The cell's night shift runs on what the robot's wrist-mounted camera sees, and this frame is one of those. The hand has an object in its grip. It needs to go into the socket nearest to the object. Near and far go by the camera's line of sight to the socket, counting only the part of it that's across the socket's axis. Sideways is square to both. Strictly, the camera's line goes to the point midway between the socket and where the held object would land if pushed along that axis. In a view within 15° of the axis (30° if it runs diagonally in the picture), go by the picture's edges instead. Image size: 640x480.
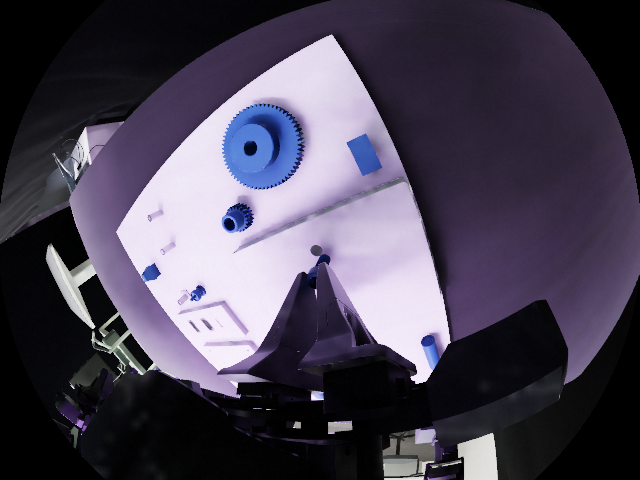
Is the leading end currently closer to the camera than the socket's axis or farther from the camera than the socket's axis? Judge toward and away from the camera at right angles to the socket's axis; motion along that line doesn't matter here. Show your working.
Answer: Leading end at x=324, y=259, socket at x=316, y=250
Gap along the axis ≈ 2.0 mm
Pushed straight in, it lands at x=325, y=257
Its miss has a component of 2.3 px farther from the camera
Scale that way ≈ 1.19 px/mm
Offset = 2.3 / 1.19 = 1.9 mm
Answer: farther
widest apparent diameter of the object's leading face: 12 px
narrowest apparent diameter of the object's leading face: 10 px
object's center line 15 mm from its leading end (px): x=320, y=269
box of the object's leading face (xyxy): [319, 253, 330, 264]
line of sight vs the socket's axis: 31°
